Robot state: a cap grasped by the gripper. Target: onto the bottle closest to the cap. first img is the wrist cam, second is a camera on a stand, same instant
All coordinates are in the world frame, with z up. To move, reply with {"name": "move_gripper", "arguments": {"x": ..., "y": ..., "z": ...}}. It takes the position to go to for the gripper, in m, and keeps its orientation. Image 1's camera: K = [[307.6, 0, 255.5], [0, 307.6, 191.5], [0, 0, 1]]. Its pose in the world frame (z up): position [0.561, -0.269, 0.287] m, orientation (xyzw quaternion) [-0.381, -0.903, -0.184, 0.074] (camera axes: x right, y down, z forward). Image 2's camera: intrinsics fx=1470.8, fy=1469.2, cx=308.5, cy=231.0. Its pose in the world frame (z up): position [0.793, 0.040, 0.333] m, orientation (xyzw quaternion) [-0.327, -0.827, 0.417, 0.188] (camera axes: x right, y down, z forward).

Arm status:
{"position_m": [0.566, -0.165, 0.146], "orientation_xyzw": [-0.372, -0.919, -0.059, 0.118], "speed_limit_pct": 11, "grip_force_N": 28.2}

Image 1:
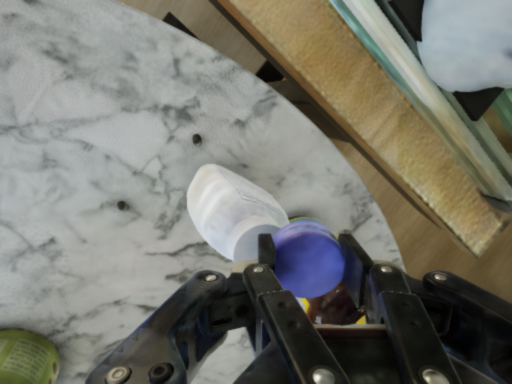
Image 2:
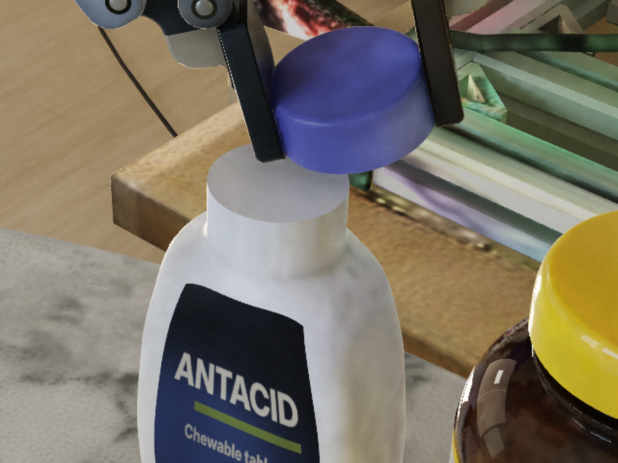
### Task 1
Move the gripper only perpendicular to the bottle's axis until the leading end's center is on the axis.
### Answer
{"name": "move_gripper", "arguments": {"x": 0.583, "y": -0.175, "z": 0.146}}

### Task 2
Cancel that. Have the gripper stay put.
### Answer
{"name": "move_gripper", "arguments": {"x": 0.566, "y": -0.165, "z": 0.146}}

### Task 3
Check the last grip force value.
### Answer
28.2 N
